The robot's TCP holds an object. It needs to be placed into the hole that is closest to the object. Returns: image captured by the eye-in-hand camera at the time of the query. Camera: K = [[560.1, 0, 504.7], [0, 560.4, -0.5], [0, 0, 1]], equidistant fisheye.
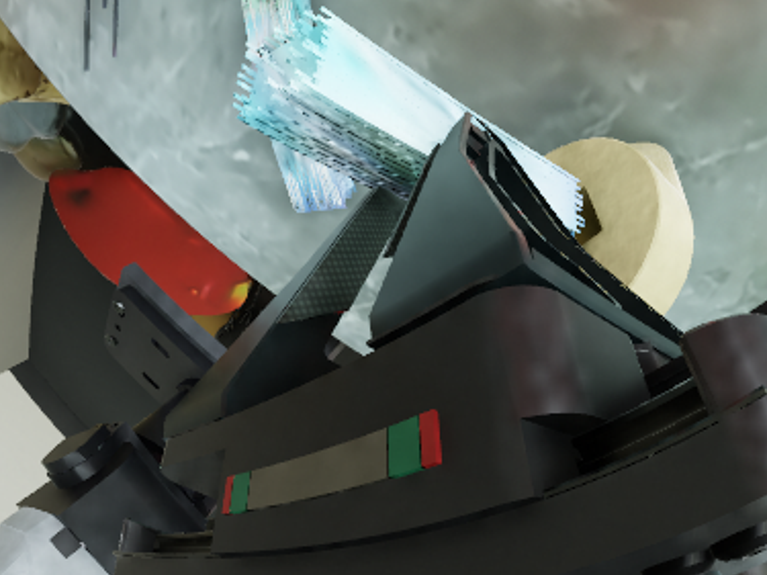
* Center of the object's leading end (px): [546, 217]
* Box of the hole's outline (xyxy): [516, 185, 604, 280]
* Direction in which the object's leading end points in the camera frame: [0.57, 0.54, 0.62]
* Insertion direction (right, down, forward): [0.64, 0.66, 0.40]
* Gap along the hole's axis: 3 mm
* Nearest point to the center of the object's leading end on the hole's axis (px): [550, 227]
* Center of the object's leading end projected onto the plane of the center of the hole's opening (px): [553, 222]
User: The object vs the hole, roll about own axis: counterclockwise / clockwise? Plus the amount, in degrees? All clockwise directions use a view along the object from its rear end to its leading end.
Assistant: Clockwise, 23 degrees
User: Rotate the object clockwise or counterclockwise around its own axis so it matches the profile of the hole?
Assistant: Counterclockwise
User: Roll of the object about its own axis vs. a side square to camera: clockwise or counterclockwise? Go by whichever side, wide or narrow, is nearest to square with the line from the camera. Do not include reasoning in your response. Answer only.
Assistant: Counterclockwise
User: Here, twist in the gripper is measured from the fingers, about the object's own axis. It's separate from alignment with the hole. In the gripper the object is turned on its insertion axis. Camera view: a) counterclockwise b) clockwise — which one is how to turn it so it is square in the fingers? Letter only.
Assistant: a
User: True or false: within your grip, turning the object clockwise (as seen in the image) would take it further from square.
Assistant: True
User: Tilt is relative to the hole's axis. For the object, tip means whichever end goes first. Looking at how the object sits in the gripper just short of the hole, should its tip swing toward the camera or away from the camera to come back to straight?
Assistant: Its tip should swing 13° toward the camera.
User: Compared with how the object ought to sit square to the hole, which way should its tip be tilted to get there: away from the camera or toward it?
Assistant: Toward it
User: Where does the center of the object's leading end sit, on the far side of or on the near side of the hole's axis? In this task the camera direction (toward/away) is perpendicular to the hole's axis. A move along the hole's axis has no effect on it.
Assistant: Far side
